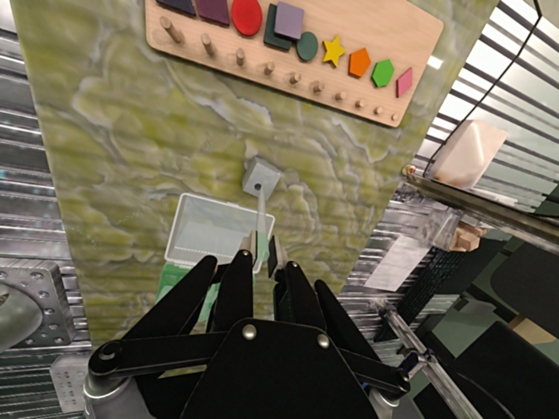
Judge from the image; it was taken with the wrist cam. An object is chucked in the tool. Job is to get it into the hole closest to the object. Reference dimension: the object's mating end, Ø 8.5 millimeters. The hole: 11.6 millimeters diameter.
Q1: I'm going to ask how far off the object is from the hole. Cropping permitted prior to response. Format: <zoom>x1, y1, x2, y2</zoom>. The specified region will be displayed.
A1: <zoom>220, 120, 320, 220</zoom>
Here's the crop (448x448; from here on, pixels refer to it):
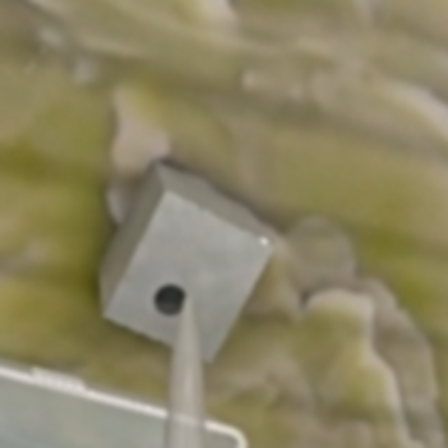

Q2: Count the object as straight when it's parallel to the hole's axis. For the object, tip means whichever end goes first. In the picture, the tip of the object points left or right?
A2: right

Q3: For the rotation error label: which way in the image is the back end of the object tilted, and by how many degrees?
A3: Left, 7.8°

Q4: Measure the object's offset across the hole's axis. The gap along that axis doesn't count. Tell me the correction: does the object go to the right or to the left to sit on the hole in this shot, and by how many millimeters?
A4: To the left, 6.1 millimeters

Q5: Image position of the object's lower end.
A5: [187, 297]

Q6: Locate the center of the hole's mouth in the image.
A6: [170, 300]

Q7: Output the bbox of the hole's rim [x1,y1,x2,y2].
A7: [153, 284, 187, 316]

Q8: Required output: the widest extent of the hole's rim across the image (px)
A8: 34 px

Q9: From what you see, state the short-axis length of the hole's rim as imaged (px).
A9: 32 px

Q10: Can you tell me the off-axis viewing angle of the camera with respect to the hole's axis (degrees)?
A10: 20.0°

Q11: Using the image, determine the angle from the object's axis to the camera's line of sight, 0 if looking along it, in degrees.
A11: 22.7°

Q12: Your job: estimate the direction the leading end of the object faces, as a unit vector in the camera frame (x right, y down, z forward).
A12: [-0.08, -0.50, 0.86]

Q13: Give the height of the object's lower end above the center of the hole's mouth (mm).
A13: 1.3 mm

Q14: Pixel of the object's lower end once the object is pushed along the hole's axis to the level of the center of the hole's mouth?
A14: [187, 296]
